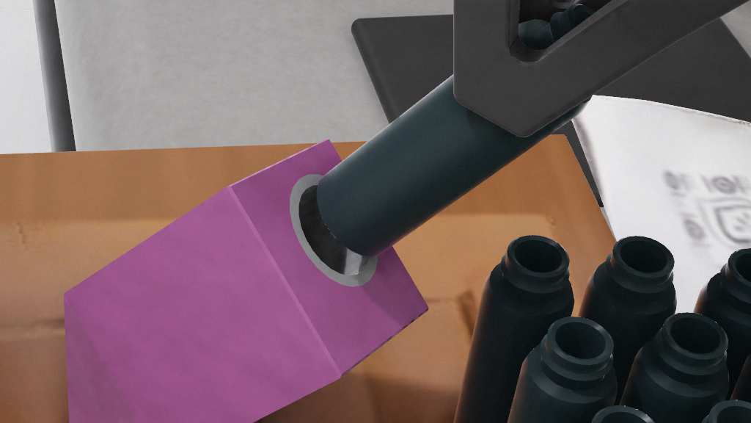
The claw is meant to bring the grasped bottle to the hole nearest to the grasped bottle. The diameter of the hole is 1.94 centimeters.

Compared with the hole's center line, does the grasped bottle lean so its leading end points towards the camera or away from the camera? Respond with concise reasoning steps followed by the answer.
If it were straight, the grasped bottle would be seen about 56° from end-on
It's seen about 53° from end-on
Its back end leans 56 - 53 = 3° towards the camera, so its leading end points away from the camera
Answer: away

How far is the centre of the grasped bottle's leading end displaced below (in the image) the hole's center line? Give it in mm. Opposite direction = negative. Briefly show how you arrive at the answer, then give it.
Leading end at (351, 215), hole at (334, 229)
Gap along the axis ≈ 5.1 mm
Pushed straight in, it lands at (332, 226)
Its miss has a component of 3.7 px up in the image
Scale that way ≈ 5.11 px/mm
Offset = 3.7 / 5.11 = 0.7 mm
Answer: -0.7

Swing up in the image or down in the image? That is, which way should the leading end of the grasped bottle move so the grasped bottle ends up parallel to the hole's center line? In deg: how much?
5° up

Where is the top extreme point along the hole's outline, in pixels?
(309, 186)

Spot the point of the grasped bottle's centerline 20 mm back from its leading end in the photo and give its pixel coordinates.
(420, 164)

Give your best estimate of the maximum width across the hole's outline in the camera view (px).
99

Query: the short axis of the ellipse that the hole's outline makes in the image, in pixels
57

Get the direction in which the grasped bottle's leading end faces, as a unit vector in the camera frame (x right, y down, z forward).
[-0.65, 0.48, 0.59]

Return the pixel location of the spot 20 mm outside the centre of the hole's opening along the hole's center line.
(409, 185)

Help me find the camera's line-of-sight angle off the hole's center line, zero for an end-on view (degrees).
55

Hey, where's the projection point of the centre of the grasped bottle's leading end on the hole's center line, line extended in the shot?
(353, 218)
